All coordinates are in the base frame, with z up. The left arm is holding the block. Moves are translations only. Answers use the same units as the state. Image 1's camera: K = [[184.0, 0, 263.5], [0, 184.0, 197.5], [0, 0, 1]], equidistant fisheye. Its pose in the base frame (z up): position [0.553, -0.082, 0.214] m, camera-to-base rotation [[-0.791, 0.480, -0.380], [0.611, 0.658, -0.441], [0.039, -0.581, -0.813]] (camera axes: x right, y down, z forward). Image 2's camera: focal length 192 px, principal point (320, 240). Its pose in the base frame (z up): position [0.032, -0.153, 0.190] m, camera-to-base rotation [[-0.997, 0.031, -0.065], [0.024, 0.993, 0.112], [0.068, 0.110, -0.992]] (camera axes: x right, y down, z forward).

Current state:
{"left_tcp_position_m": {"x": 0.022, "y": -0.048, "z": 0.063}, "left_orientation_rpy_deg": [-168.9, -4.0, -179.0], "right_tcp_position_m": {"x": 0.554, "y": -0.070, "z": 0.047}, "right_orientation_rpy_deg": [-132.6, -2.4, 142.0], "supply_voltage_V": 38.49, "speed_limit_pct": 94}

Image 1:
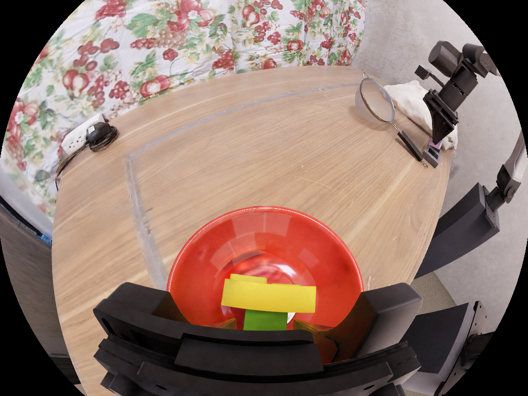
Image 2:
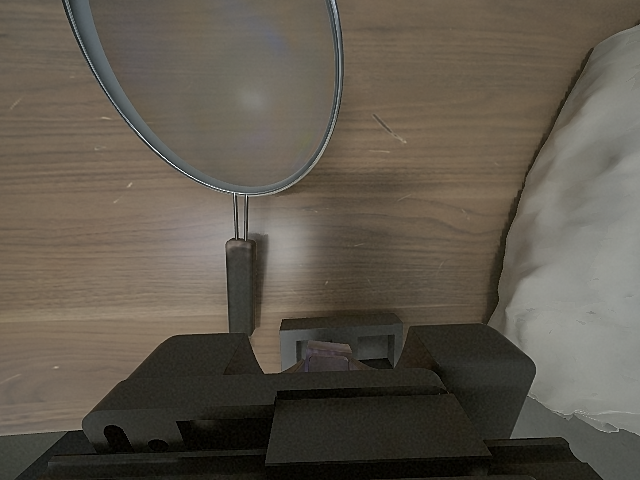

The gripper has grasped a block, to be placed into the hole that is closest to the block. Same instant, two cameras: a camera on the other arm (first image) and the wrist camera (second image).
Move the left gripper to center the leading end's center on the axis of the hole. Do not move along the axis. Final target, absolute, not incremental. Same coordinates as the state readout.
{"x": 0.030, "y": -0.039, "z": 0.063}
